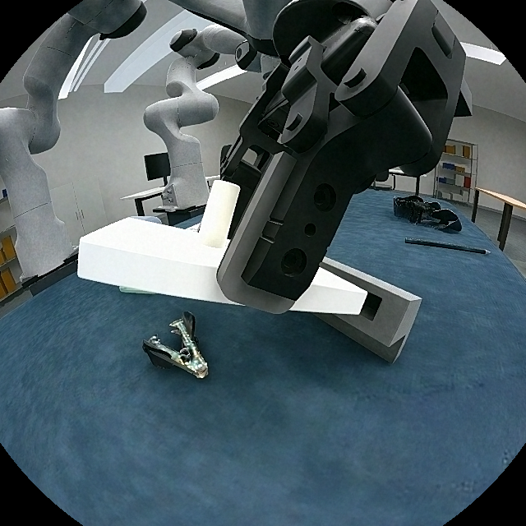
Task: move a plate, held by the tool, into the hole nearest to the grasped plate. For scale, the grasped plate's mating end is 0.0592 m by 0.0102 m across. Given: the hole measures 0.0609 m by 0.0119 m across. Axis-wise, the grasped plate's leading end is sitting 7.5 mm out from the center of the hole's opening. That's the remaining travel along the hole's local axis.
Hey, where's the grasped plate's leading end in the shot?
(323, 279)
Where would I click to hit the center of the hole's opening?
(329, 285)
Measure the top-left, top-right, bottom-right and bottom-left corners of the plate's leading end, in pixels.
(297, 255), (369, 292), (360, 315), (292, 271)
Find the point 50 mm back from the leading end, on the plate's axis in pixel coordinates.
(229, 261)
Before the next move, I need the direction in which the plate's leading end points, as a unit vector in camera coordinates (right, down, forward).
[0.89, 0.18, 0.43]
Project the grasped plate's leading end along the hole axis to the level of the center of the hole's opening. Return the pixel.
(331, 280)
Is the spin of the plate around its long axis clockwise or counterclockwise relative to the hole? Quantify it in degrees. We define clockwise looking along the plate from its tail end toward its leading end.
0°
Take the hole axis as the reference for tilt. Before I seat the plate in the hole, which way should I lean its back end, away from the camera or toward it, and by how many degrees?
Toward the camera, by 14 degrees.
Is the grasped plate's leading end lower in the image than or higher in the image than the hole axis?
higher
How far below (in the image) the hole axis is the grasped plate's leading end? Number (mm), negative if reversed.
-2.7
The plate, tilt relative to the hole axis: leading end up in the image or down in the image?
down
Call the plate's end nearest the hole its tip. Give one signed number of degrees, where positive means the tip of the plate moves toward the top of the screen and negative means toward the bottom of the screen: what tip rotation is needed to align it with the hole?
4
